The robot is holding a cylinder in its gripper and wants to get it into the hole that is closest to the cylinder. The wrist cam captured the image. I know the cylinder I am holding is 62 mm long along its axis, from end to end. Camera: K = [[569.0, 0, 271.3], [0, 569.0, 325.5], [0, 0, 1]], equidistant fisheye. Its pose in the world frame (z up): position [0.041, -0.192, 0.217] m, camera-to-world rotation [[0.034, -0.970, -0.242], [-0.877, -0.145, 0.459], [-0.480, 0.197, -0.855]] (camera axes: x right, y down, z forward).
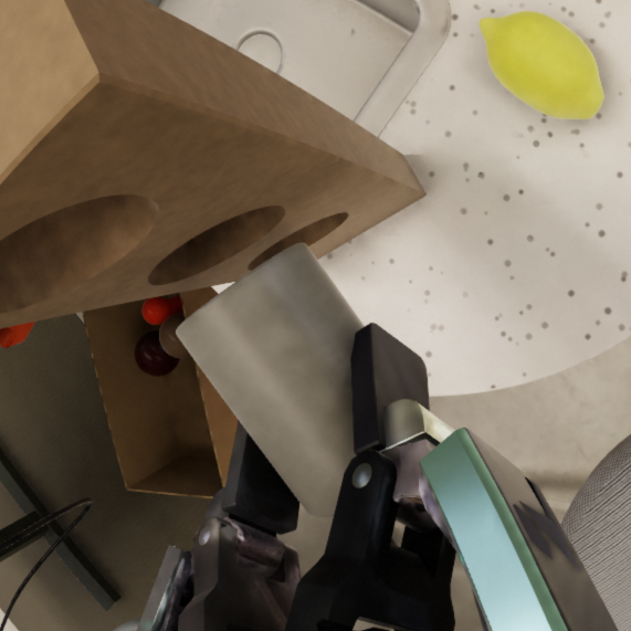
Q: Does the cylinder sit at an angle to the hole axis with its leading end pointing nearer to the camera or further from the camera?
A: nearer

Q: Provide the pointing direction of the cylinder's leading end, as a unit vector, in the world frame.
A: [0.77, 0.63, 0.12]

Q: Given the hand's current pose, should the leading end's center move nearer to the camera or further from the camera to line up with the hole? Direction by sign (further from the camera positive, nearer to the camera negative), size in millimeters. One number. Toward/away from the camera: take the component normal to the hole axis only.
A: 6

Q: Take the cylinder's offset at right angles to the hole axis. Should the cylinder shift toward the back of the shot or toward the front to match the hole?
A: Toward the back

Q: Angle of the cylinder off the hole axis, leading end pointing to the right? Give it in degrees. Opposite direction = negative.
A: -8

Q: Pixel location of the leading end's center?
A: [238, 286]

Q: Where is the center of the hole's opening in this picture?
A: [217, 247]

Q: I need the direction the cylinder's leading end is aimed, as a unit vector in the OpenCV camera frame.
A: [-0.58, -0.81, -0.01]

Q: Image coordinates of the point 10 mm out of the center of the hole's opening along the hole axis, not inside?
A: [233, 277]

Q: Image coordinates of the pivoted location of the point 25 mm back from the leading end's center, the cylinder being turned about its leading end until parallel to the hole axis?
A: [281, 368]

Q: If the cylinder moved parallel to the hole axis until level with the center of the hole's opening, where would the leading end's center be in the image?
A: [215, 242]
